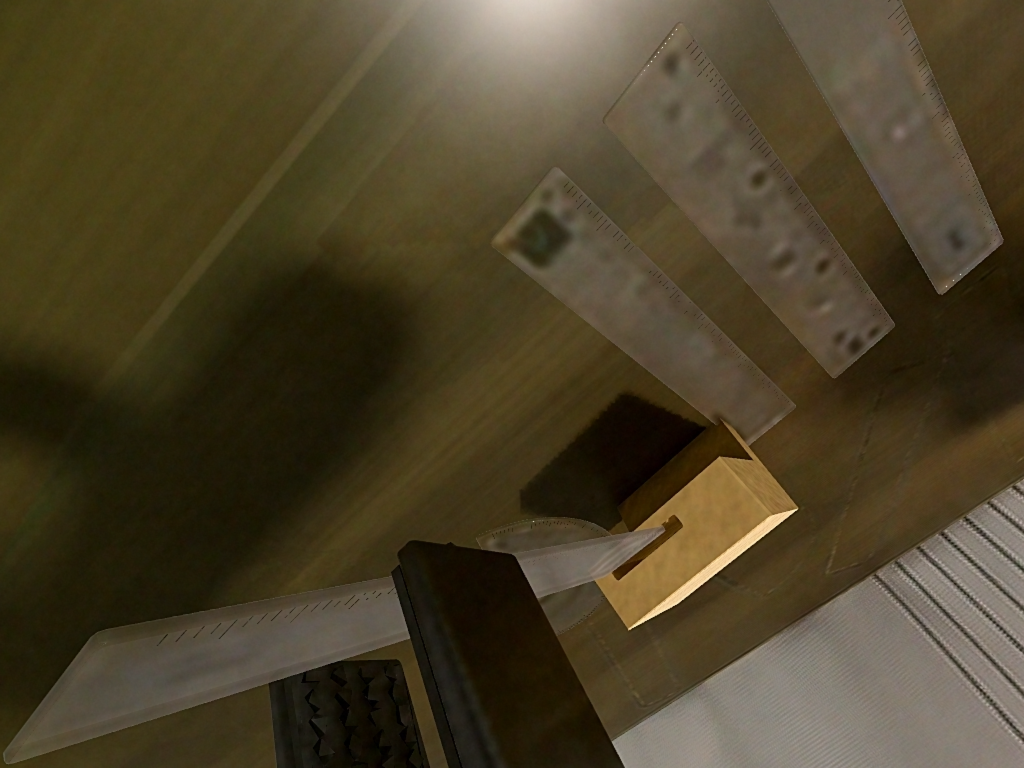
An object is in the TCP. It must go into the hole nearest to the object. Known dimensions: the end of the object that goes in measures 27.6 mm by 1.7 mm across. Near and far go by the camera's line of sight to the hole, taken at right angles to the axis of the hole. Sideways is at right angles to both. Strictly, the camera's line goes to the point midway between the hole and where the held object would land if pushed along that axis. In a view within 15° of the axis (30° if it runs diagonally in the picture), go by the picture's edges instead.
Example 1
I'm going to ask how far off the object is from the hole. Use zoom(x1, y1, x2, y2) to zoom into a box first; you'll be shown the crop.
zoom(500, 440, 740, 680)
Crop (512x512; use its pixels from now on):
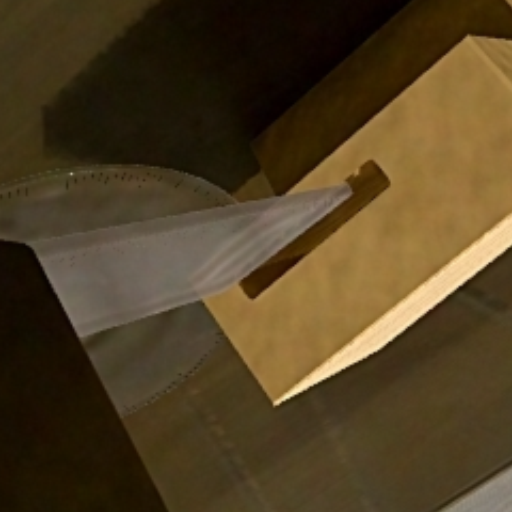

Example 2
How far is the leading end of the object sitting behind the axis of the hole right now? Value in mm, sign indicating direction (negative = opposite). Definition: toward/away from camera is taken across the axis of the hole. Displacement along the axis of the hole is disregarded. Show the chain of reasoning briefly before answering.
Leading end at (286, 238), hole at (310, 231)
Gap along the axis ≈ 5.5 mm
Pushed straight in, it lands at (299, 235)
Its miss has a component of 11.3 px away from the viewer
Scale that way ≈ 5.95 px/mm
Offset = 11.3 / 5.95 = 1.9 mm
Answer: 1.9

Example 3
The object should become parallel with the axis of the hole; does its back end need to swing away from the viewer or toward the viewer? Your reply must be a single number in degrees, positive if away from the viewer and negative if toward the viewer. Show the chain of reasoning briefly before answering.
If it were straight, the object would be seen about 23° from end-on
It's seen about 24° from end-on
Its back end leans 24 - 23 = 1° away from the viewer, so its leading end points toward the viewer
Answer: -1

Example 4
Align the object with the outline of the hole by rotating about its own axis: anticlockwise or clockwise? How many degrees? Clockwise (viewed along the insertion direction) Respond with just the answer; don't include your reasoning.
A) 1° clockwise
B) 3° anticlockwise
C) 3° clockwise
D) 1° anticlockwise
B
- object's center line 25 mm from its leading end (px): (213, 257)
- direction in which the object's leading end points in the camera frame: [0.57, 0.13, 0.81]
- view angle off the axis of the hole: 22°
